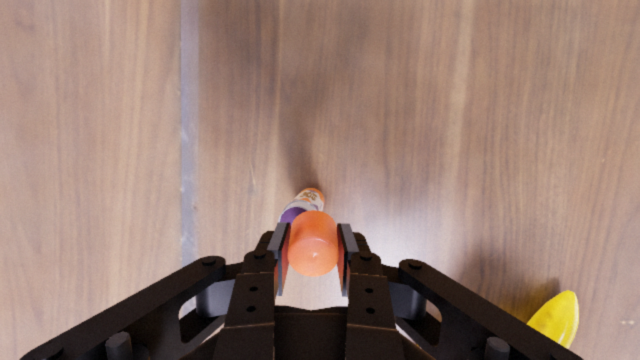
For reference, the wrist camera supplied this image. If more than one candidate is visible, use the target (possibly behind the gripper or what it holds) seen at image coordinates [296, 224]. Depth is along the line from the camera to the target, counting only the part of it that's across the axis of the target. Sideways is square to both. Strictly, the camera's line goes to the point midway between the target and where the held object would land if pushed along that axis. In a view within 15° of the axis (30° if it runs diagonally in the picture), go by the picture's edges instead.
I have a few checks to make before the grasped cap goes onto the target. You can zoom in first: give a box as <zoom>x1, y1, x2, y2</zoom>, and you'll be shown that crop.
<zoom>270, 130, 410, 270</zoom>
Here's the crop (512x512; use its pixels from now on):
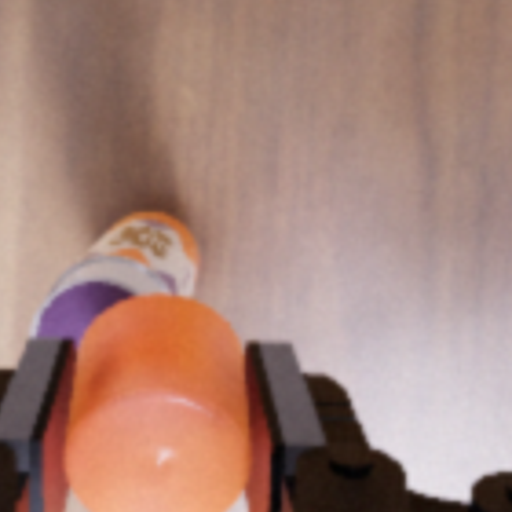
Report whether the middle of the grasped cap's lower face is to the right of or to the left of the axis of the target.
Right
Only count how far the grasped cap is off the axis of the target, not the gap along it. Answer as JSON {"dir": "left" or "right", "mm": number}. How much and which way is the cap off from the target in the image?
{"dir": "right", "mm": 11}
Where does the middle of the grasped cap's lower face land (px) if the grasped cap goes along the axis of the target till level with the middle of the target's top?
[170, 339]
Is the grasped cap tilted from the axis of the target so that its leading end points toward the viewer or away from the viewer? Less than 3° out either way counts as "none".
Toward
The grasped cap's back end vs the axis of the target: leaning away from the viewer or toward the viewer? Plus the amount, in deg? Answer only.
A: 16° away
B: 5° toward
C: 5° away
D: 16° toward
A
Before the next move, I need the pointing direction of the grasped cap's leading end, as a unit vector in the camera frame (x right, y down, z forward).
[0.00, -0.41, 0.91]
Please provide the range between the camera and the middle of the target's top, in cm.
18.7 cm
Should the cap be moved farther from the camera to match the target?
Yes
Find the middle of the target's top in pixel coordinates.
[96, 344]
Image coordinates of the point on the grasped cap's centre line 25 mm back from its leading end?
[157, 469]
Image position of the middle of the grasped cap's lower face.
[160, 366]
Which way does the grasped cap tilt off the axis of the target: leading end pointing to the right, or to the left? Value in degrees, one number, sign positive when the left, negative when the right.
12
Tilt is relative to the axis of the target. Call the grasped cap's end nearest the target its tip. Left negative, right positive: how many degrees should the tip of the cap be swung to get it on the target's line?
12°
